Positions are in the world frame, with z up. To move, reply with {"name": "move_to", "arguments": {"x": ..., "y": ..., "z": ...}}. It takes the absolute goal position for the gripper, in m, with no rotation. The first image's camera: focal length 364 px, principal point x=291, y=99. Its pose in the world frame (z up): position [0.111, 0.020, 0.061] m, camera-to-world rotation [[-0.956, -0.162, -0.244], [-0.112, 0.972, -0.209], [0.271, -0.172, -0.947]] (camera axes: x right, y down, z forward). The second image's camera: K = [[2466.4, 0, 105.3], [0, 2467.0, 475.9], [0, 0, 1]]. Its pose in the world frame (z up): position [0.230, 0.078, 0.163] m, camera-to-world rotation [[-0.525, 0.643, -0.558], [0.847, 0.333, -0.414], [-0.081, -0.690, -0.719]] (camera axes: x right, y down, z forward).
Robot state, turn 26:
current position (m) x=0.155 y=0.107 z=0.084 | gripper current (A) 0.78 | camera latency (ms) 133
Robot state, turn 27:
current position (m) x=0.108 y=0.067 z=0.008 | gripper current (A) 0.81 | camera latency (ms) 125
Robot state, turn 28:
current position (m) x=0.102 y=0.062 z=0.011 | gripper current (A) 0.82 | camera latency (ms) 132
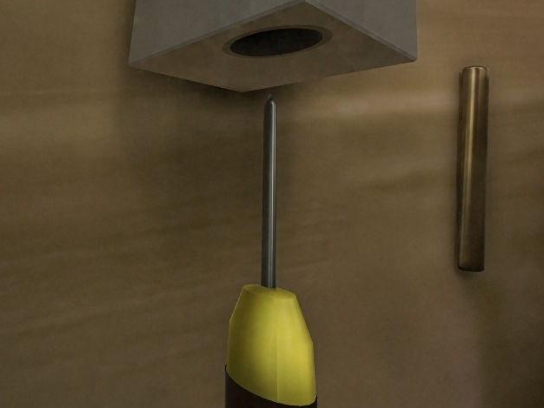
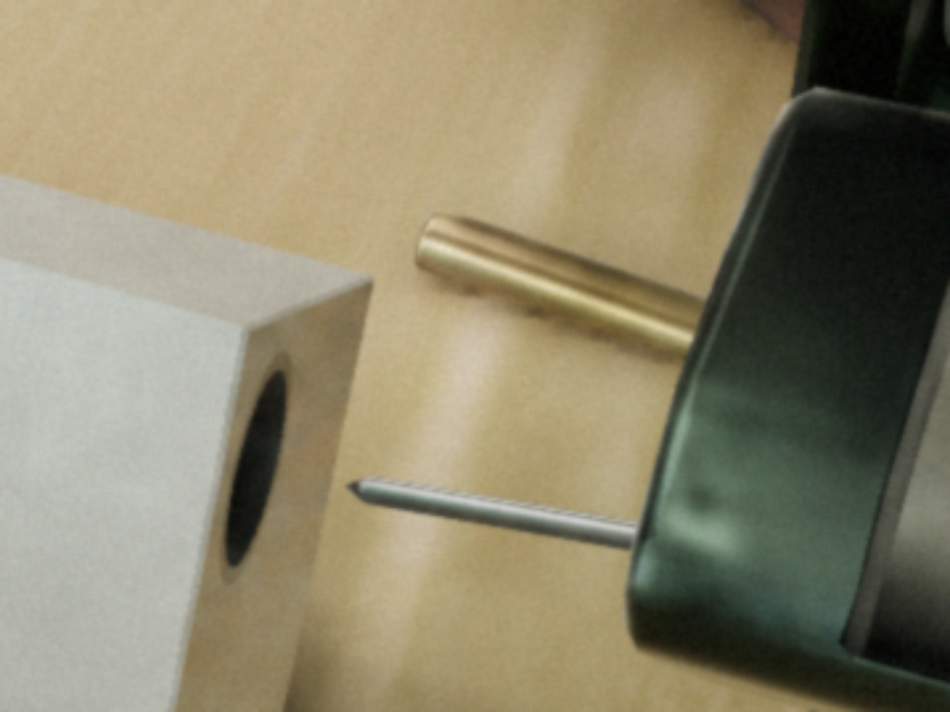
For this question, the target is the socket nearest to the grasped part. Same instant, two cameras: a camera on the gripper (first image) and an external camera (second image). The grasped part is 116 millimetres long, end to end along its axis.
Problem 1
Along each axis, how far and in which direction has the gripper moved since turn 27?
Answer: x=-0.006 y=-0.005 z=0.003
